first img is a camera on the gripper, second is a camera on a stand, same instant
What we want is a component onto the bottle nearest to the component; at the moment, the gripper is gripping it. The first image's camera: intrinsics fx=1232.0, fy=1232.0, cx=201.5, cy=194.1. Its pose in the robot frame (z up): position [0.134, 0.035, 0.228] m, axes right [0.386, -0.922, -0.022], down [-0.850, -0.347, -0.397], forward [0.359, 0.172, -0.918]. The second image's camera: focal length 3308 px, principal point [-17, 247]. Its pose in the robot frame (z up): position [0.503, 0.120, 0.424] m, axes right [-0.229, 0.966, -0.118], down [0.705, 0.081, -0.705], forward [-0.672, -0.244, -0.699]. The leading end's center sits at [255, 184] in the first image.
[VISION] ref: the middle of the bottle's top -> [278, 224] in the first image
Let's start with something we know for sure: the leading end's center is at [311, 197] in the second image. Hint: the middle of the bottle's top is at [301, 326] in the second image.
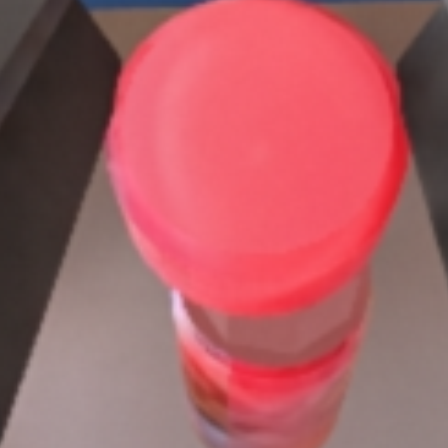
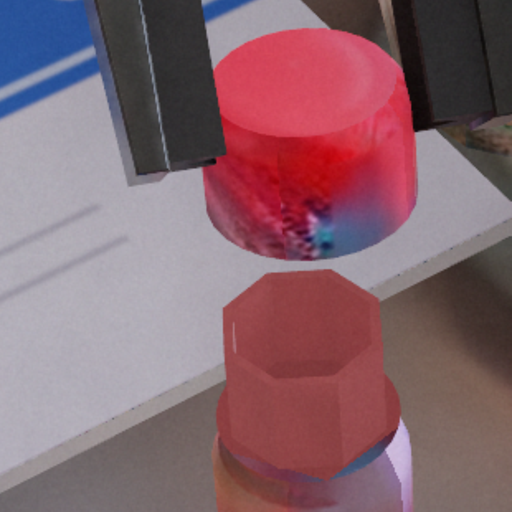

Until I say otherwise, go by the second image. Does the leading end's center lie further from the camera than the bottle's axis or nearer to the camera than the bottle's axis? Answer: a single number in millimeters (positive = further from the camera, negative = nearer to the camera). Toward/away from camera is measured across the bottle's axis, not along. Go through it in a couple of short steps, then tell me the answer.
The second image: leading end at [311, 197], bottle at [301, 326]
The first image: leading end at [255, 184], bottle at [278, 224]
Let g be the gap along the axis, d the offset away from the second image's camera, and s the offset to the right in the second image
s ≈ 2.6 mm
In the second image it looks 17.6 mm out along the axis: 0.69 g + 0.72 d = 17.6
In the first image it looks 4.1 mm out along the axis: 0.38 g - 0.92 d + 0.07 s = 4.1
Solving: g = 20.9 mm, d = 4.4 mm
=> 4.4

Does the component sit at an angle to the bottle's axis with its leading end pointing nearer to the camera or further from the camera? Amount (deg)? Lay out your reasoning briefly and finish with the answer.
If it were straight, the component would be seen about 46° from end-on
It's seen about 53° from end-on
Its top leans 53 - 46 = 7° further from the camera, so its leading end points nearer to the camera
=> nearer, 7°
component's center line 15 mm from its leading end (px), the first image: [256, 138]
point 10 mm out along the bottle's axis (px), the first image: [281, 192]
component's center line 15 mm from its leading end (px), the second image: [304, 108]
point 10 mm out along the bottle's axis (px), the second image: [298, 277]
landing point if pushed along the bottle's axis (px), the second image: [318, 303]
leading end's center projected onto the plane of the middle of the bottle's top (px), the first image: [252, 253]

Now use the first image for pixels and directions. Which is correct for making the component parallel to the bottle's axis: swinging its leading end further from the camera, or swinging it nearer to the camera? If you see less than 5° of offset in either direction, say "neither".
nearer

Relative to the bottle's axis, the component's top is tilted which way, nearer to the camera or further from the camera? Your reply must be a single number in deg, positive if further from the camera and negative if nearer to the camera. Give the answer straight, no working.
-7

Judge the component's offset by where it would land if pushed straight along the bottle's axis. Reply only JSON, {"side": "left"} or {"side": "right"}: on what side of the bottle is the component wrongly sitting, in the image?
{"side": "left"}
